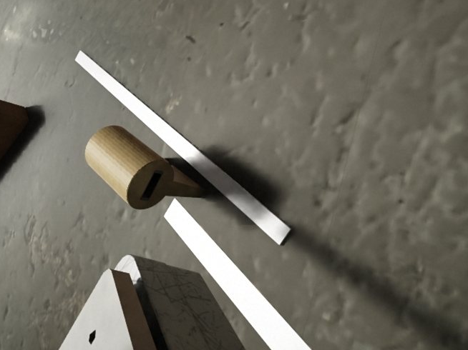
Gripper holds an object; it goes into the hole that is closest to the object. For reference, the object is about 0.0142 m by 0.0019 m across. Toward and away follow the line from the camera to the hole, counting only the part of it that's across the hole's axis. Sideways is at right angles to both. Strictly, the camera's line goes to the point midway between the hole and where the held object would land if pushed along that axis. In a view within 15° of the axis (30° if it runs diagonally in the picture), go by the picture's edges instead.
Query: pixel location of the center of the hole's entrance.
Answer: x=151, y=185
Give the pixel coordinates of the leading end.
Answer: x=170, y=207
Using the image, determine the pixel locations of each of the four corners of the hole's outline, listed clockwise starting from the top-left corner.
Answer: x=154, y=172, x=161, y=174, x=149, y=198, x=141, y=197
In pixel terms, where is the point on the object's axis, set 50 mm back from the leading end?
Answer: x=213, y=257
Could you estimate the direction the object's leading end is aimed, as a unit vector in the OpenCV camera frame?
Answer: [-0.55, -0.42, 0.73]
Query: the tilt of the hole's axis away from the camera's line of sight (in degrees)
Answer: 49.8 degrees
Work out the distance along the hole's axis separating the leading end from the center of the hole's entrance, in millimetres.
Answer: 24.7 mm
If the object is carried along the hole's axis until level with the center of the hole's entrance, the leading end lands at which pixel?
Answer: x=148, y=188
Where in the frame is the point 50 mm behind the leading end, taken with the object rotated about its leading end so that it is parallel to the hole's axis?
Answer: x=224, y=255
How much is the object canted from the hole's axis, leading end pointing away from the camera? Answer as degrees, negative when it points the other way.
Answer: 8.9
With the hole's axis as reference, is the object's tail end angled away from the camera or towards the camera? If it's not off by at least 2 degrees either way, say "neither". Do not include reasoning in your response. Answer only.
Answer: towards
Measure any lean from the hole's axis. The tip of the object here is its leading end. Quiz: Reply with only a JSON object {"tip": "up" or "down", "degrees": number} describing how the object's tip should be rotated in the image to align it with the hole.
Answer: {"tip": "down", "degrees": 5.5}
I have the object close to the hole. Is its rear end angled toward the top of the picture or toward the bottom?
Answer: Bottom
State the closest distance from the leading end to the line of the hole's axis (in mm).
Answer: 2.9 mm
